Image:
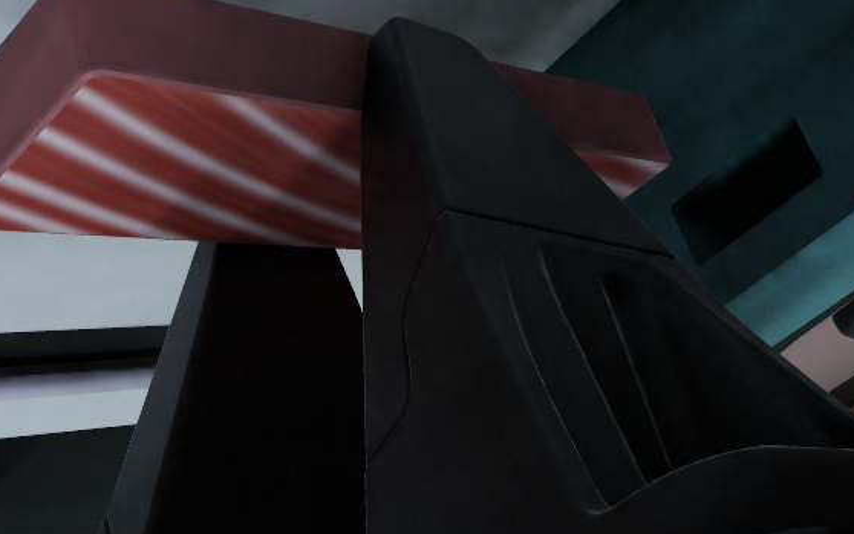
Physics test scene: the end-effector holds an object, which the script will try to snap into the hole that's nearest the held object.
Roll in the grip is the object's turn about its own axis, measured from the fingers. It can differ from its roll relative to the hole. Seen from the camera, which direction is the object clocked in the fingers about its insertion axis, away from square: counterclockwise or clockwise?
clockwise
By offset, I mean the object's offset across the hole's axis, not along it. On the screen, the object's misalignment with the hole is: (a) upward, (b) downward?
(b) downward
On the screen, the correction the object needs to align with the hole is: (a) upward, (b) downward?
(a) upward
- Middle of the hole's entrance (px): (743, 190)
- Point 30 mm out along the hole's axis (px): (608, 176)
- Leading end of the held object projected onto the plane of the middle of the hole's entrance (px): (740, 195)
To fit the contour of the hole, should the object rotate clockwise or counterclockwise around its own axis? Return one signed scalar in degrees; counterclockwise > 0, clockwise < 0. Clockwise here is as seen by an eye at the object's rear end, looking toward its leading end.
2
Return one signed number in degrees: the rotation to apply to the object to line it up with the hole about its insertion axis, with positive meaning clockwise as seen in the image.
-2
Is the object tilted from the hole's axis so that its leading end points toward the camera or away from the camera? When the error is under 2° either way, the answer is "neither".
neither
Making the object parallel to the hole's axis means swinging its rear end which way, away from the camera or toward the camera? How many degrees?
Away, 1°
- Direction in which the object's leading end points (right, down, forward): [0.59, 0.08, 0.81]
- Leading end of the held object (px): (594, 179)
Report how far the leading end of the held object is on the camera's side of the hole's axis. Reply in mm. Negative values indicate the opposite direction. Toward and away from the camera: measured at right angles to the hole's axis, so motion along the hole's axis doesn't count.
-0.5
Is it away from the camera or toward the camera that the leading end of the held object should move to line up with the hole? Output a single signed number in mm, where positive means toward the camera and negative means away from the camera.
0.5
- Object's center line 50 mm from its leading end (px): (261, 135)
